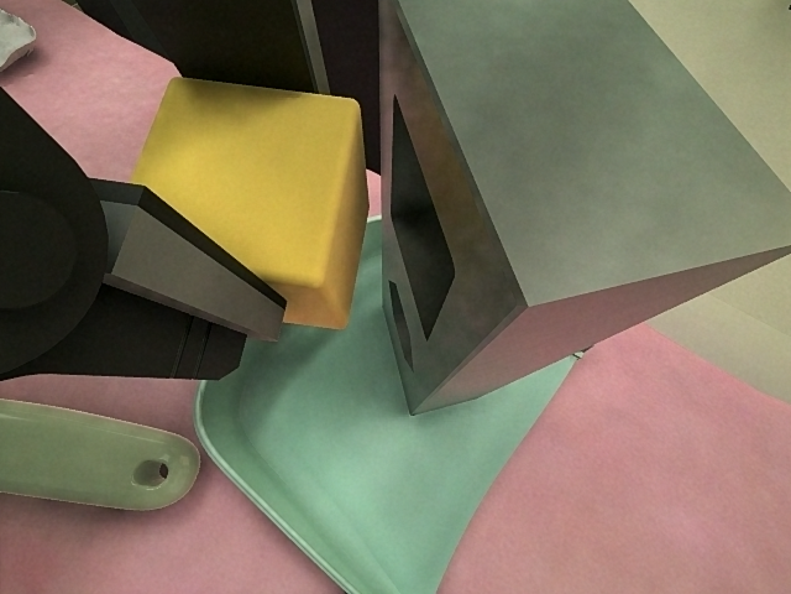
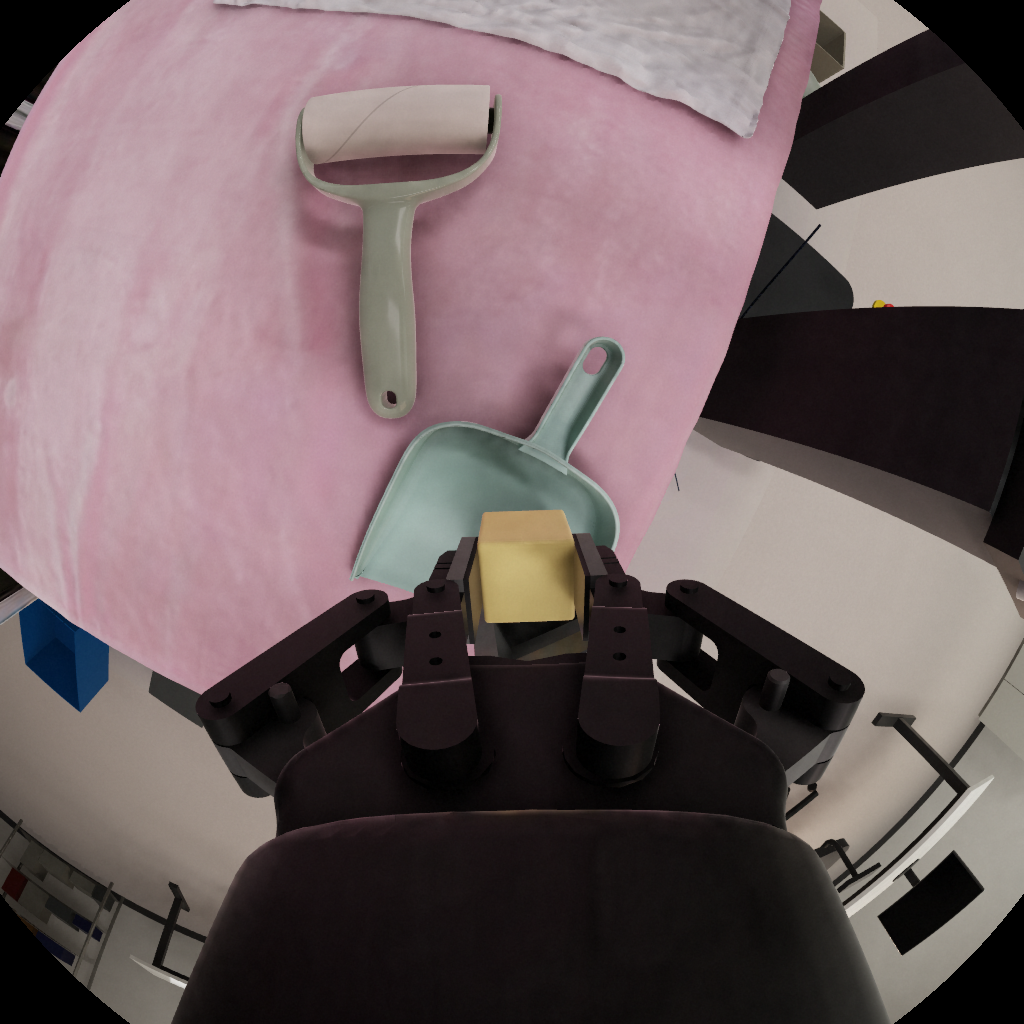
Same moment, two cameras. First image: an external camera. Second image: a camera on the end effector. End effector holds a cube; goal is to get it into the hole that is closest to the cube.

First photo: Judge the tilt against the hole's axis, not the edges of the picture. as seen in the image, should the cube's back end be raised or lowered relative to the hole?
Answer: it should be lowered.

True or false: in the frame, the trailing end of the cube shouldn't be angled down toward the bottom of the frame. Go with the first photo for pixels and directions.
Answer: False

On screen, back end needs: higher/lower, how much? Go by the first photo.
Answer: Lower, 19.1°

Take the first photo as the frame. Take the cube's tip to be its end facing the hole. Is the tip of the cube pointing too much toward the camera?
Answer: Yes

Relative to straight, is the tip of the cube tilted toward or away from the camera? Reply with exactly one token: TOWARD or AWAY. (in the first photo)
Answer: TOWARD

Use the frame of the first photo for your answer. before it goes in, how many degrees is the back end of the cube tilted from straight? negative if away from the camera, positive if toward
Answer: -12.2°

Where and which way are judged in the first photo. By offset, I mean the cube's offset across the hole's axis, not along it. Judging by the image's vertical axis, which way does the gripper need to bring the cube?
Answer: Down

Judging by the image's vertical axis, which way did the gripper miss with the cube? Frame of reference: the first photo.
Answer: Up

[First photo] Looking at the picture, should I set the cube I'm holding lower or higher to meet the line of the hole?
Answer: lower
